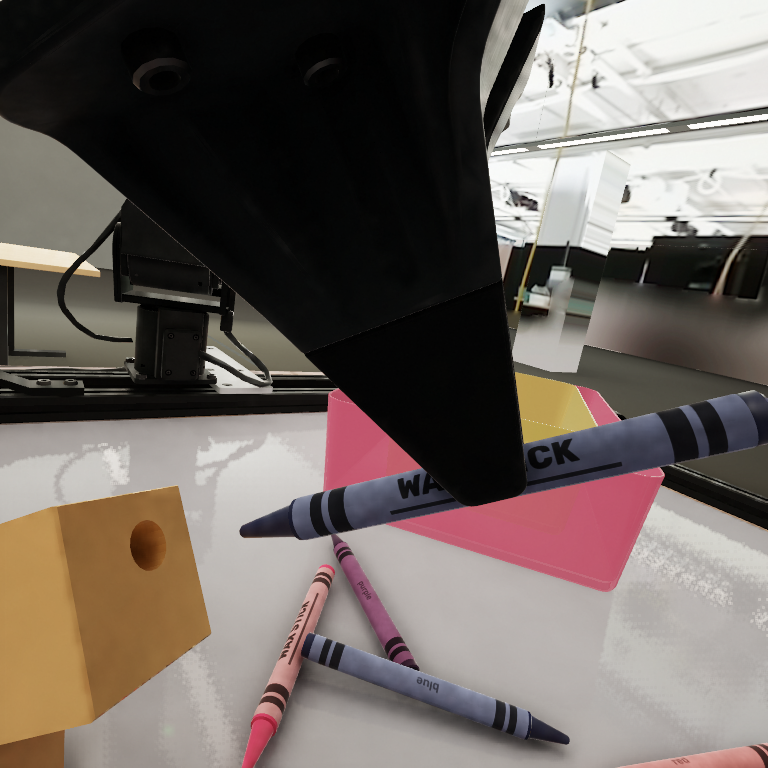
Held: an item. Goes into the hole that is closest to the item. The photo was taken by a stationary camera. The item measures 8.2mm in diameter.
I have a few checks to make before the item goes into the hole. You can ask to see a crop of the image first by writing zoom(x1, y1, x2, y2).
zoom(60, 440, 370, 750)
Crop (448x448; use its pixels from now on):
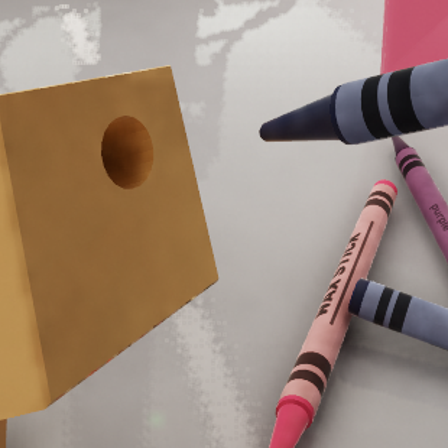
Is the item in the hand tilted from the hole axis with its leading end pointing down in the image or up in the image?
Up
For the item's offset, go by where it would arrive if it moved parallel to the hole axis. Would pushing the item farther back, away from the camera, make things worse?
Yes
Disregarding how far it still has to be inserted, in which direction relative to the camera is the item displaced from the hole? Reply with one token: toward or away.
away
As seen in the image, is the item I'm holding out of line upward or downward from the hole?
downward
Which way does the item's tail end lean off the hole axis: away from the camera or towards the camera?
Towards
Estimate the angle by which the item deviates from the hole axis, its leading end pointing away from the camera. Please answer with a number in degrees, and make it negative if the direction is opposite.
7
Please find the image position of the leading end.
[263, 132]
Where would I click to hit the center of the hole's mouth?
[128, 151]
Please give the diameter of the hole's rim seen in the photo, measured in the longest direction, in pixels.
74 px
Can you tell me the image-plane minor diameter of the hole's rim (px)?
52 px
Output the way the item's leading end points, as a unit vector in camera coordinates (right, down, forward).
[-0.92, 0.28, 0.29]
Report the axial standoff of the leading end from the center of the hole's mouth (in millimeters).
19 mm
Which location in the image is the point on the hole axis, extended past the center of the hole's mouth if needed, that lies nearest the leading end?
[245, 115]
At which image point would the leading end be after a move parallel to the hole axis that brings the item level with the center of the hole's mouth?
[148, 167]
